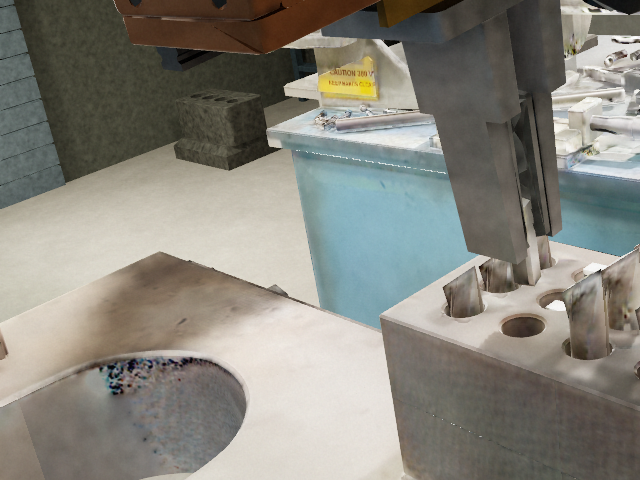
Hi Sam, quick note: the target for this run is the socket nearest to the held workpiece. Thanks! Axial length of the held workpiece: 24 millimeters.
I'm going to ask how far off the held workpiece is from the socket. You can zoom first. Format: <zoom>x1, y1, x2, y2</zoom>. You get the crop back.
<zoom>460, 250, 580, 370</zoom>
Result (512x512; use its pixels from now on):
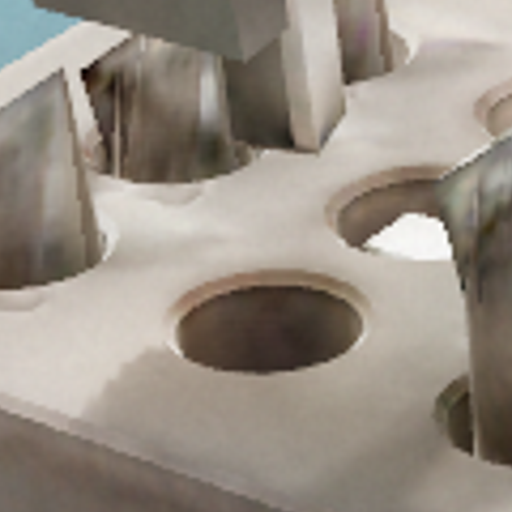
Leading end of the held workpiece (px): [283, 133]
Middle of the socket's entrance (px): [267, 321]
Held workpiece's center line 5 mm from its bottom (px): [274, 64]
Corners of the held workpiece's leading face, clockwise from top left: [255, 102], [346, 113], [312, 164], [219, 153]
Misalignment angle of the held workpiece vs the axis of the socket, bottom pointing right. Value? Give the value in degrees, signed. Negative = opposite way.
2.2
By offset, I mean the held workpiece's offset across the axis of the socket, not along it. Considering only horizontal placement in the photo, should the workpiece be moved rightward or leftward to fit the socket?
It should be moved leftward.
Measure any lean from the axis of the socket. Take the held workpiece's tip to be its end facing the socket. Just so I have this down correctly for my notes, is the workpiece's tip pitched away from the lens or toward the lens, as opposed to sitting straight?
Away
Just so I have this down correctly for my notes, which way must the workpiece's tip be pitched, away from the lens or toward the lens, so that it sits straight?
Toward
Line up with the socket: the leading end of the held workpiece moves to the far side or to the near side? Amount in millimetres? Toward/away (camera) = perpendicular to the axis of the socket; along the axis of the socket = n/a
Near side, 2.0 mm
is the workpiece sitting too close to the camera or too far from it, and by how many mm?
too far from the camera, 2.0 mm
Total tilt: 6.0°
